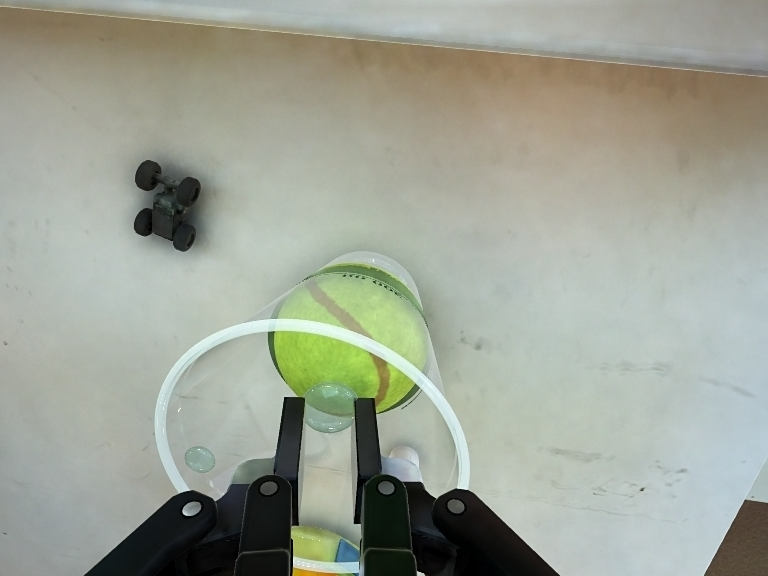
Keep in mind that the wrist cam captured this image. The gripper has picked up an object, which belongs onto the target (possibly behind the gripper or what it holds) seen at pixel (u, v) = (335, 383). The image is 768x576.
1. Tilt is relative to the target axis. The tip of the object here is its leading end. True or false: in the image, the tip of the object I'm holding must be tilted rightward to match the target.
True
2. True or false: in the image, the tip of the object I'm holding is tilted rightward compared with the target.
False
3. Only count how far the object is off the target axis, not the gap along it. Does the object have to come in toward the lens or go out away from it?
in
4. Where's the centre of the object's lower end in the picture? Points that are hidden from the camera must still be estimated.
[330, 402]
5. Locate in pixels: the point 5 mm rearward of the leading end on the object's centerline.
[330, 411]
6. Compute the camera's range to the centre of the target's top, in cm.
19.0 cm
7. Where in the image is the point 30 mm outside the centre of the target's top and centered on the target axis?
[315, 440]
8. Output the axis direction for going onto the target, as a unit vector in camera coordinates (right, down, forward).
[0.13, -0.42, 0.90]
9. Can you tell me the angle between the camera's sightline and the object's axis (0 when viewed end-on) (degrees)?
38
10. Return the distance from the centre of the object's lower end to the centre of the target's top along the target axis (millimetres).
8.0
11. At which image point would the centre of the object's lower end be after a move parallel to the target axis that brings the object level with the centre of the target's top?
[335, 388]
